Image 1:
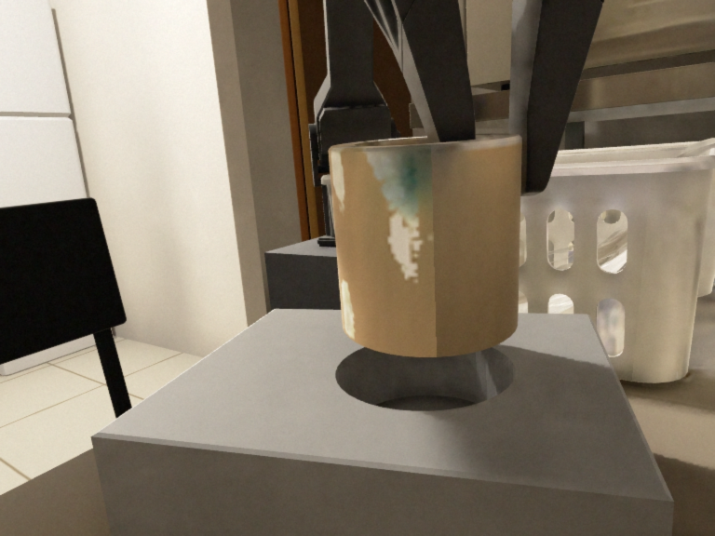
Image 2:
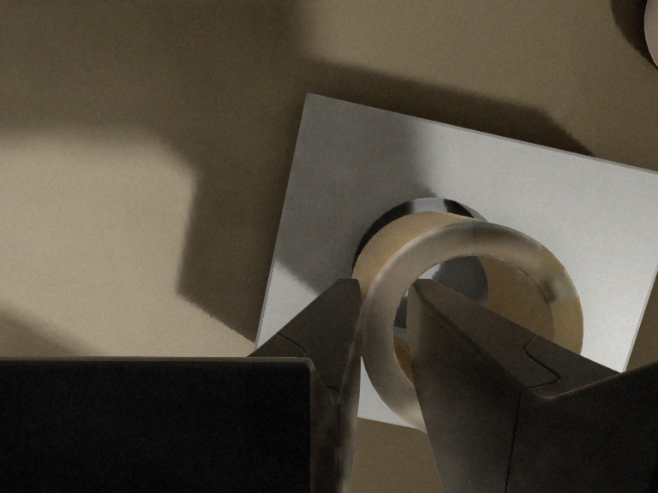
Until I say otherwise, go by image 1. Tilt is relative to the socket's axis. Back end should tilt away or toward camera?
away
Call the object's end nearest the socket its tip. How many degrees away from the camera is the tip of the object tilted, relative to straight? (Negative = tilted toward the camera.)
4°
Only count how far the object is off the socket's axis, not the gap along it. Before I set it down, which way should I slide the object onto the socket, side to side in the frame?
Left
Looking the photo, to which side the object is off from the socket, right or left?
Right
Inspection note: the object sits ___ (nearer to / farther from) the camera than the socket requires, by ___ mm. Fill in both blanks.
Farther from, 1.6 mm
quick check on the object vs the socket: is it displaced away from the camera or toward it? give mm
away from the camera, 1.6 mm
